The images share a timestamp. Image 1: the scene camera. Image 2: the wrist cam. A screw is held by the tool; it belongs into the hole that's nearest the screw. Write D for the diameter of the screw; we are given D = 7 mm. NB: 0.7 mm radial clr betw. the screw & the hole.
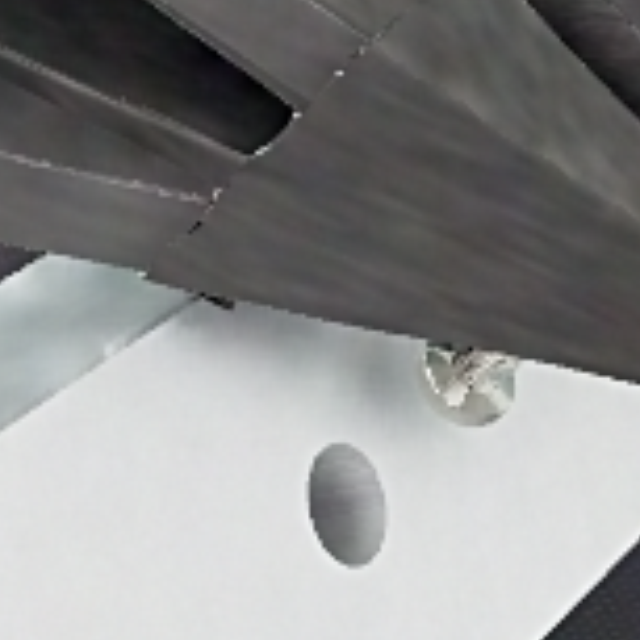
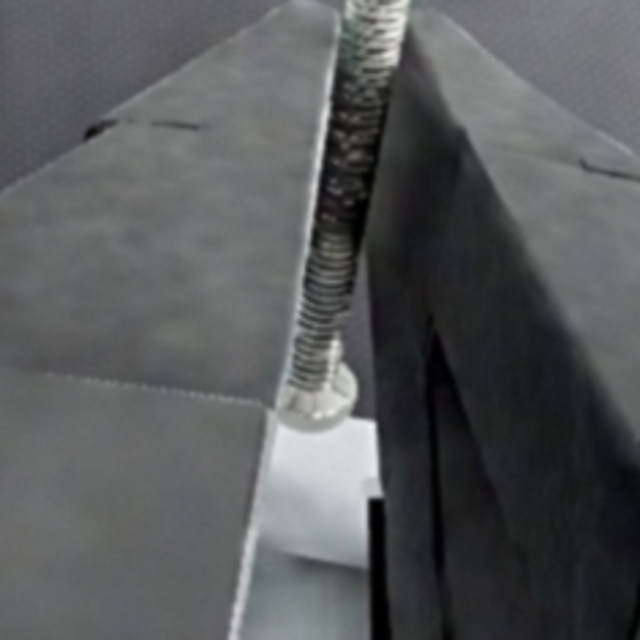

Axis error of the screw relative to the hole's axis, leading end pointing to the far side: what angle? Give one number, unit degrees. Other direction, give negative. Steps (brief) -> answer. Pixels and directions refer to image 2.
If it were straight, the screw would be seen about 76° from end-on
It's seen about 50° from end-on
Its tail end leans 76 - 50 = 26° to the near side, so its leading end points to the far side
So: 26
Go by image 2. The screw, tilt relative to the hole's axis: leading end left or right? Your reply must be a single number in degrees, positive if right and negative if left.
-4
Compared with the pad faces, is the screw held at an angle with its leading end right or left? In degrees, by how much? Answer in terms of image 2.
right, 1°
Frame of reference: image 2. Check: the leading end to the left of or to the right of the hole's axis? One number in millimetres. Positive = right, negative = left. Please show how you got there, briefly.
Leading end at [302, 410], hole at [415, 494]
Gap along the axis ≈ 5.3 mm
Pushed straight in, it lands at [293, 487]
Its miss has a component of 121.5 px left
Scale that way ≈ 14.13 px/mm
Offset = 121.5 / 14.13 = 8.6 mm
So: -8.6
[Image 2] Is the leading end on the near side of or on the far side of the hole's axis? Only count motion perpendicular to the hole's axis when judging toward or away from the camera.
near side
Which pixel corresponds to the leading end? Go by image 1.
[451, 391]
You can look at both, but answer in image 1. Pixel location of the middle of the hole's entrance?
[347, 505]
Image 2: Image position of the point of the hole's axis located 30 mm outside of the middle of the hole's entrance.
[458, 72]
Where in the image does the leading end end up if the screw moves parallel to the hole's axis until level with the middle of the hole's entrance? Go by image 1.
[388, 404]
